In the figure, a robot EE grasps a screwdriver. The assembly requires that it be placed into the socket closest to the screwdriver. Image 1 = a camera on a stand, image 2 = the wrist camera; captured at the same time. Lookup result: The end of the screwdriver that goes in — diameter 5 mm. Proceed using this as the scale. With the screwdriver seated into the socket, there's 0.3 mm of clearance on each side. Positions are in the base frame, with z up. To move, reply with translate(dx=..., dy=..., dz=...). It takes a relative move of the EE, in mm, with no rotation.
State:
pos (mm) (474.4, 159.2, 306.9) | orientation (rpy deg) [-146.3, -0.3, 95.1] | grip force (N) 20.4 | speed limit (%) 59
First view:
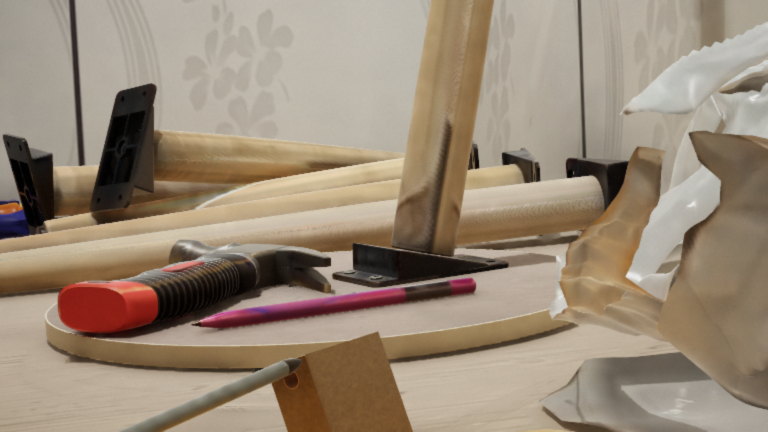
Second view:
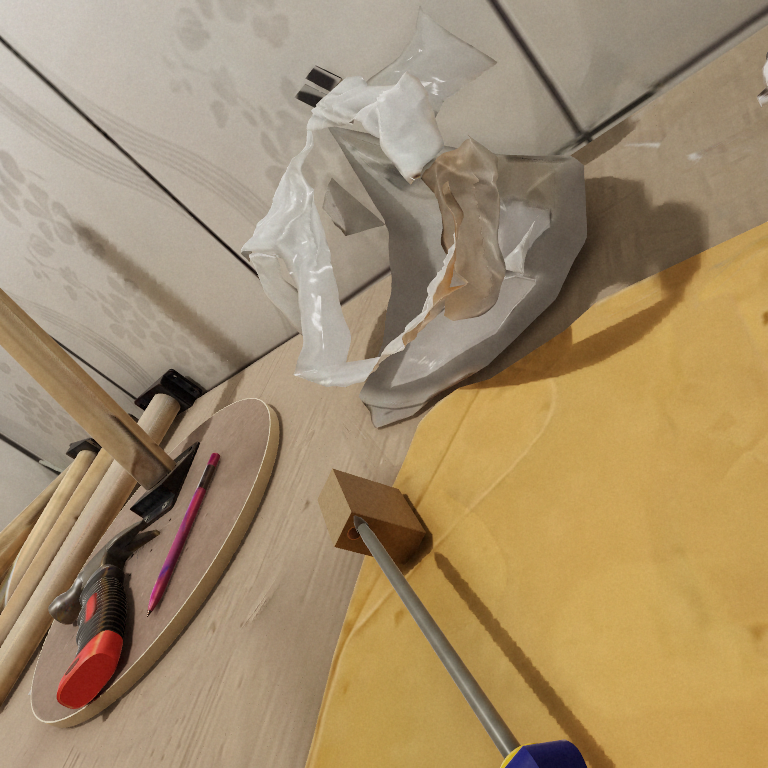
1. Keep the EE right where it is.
translate(dx=0.0, dy=0.0, dz=0.0)
